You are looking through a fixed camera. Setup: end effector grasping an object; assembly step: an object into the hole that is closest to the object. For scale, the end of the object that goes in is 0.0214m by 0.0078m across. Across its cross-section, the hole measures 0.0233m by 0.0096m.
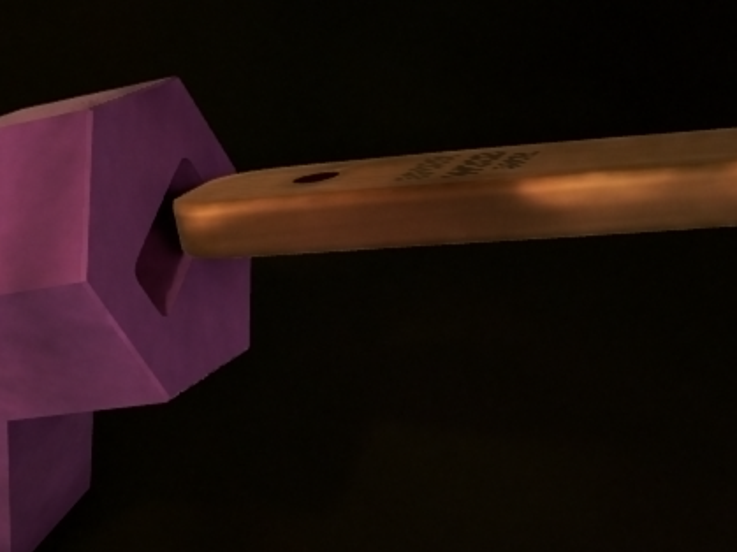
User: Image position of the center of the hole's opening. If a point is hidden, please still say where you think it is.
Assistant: x=175, y=235
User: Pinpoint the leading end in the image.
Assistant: x=188, y=217
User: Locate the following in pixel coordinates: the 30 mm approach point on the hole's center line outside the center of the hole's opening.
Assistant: x=373, y=202
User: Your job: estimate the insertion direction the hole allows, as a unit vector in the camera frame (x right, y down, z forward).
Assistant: [-0.86, 0.10, 0.49]
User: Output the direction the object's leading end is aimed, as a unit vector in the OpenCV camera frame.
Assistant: [-0.89, 0.05, 0.45]
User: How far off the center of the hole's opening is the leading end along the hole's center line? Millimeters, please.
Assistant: 1.3 mm
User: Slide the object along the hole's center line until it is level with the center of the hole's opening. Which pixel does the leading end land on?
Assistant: x=180, y=218
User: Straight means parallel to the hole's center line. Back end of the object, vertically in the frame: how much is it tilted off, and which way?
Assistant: 3.4°, down
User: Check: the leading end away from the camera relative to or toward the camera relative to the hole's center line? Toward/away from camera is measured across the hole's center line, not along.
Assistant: away
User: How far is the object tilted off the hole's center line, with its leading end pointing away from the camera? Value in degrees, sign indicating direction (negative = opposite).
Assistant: -2.3
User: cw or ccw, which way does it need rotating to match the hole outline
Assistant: ccw
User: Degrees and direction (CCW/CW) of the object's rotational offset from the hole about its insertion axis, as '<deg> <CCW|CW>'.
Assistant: 29.3 CW
